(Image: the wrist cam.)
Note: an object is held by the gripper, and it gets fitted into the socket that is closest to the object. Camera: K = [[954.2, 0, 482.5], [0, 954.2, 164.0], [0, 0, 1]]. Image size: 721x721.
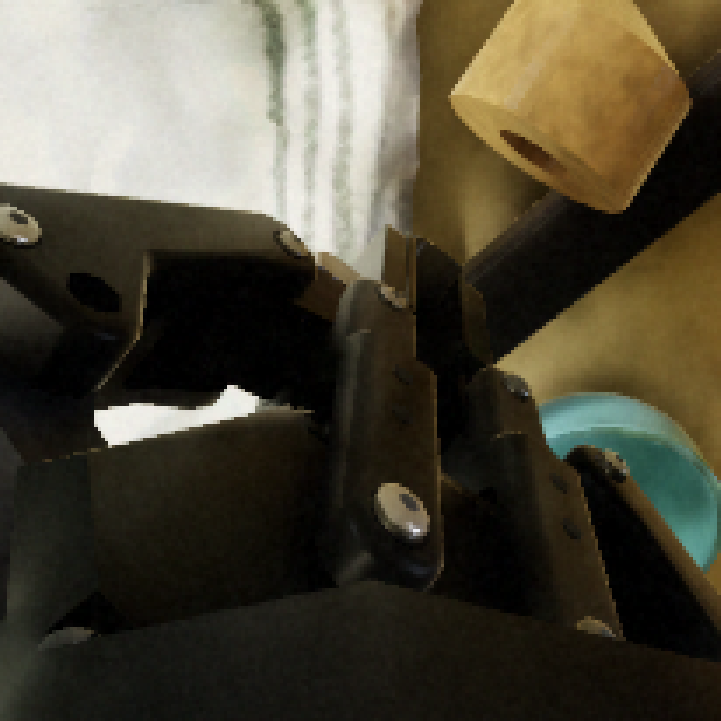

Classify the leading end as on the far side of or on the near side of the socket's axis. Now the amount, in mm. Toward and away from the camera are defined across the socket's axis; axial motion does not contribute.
Can't tell exactly from this view: somewhere between 7.0 mm to the near side and 8.0 mm to the far side. I'd look again from closer, or from another side.
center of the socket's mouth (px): [535, 154]
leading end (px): [437, 249]
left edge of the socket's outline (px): [499, 130]
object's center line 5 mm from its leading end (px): [424, 270]
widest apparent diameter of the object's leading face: 70 px
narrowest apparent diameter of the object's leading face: 12 px
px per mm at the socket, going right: 4.7
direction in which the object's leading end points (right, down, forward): [0.54, -0.80, 0.27]
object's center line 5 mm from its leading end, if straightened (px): [423, 270]
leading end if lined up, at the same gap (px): [460, 266]
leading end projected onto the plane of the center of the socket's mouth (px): [514, 136]
